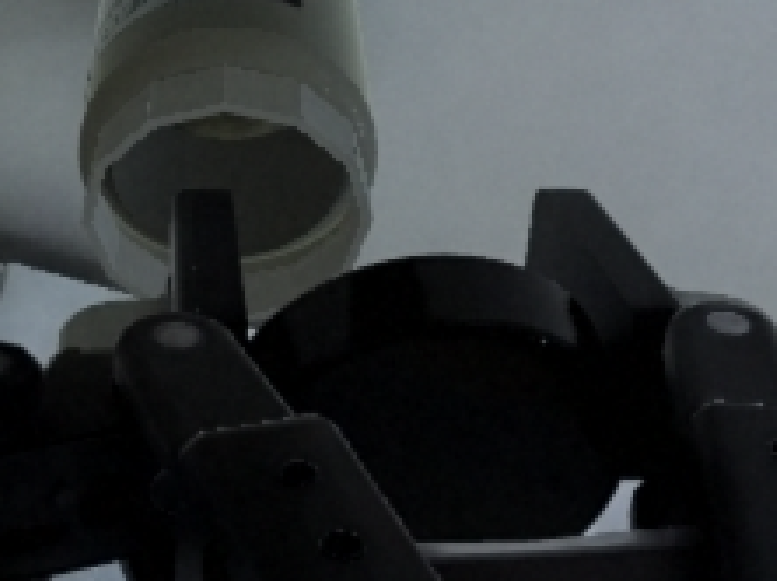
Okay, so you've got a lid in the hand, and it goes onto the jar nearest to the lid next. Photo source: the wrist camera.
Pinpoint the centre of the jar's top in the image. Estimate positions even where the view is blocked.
[227, 221]

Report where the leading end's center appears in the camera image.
[414, 409]

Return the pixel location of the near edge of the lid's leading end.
[414, 253]

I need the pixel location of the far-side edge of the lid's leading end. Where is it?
[413, 536]

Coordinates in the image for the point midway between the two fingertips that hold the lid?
[377, 250]

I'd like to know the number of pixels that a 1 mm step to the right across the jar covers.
7.5

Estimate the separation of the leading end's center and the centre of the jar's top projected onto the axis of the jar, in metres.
0.0355 m

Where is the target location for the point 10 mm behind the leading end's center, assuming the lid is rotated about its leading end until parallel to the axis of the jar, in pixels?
[422, 477]

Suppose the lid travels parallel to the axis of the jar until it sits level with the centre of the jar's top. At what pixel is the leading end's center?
[389, 207]

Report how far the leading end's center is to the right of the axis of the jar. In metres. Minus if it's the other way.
0.0216

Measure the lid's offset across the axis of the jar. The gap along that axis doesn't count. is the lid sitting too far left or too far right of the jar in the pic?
too far right

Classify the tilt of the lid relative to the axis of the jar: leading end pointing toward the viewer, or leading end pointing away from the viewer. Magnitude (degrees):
Away, 4°

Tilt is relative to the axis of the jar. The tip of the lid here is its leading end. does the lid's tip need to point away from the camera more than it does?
no

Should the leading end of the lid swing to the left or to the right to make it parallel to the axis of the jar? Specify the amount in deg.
Right, 4°

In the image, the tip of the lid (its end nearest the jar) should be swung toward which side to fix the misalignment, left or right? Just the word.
right
